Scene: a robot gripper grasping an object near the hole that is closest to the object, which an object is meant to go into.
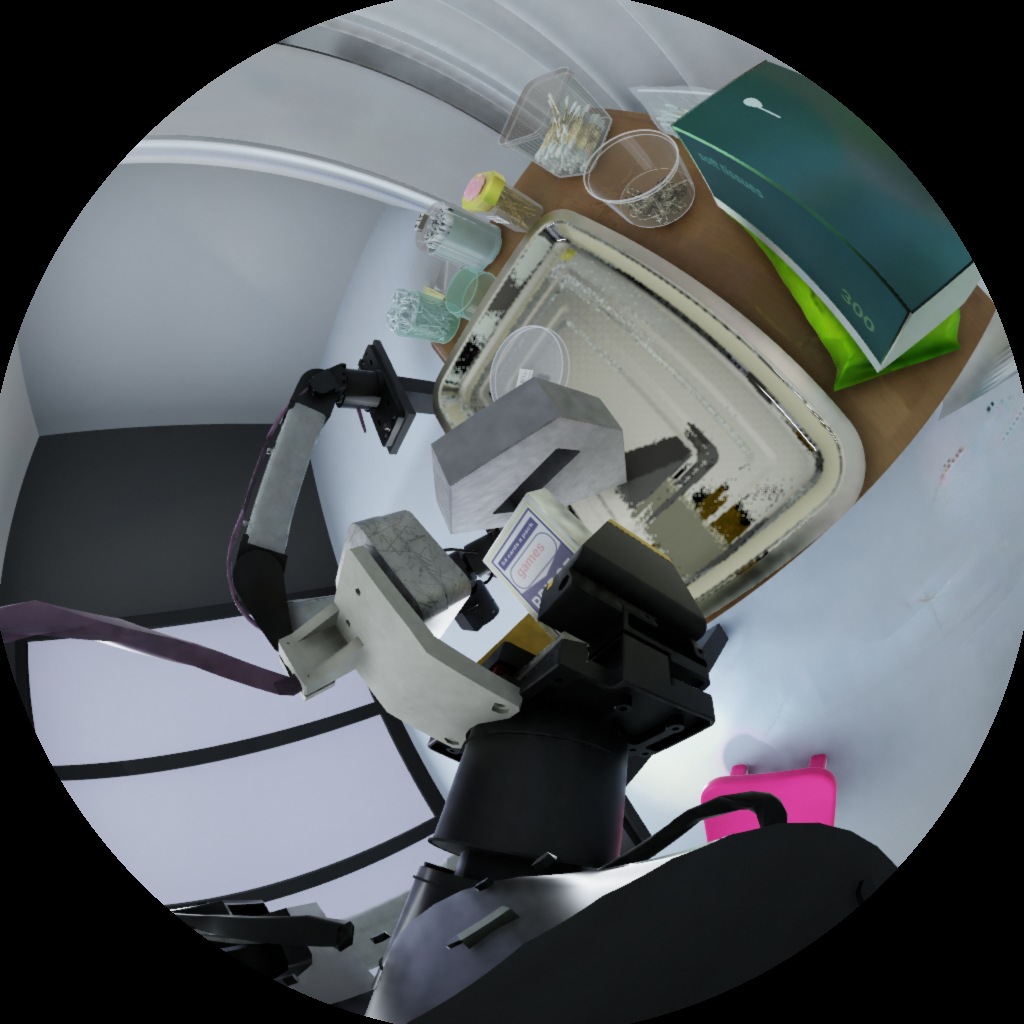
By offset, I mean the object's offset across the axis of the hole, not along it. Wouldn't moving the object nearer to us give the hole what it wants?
Yes

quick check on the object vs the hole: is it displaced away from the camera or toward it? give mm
away from the camera, 18.6 mm

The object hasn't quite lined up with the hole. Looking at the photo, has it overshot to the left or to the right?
It has overshot to the left.

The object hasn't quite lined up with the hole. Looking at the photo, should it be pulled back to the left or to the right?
It should be pulled back to the right.

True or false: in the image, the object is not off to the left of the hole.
False

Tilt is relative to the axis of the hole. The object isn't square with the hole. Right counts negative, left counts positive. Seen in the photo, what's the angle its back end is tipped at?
-16°
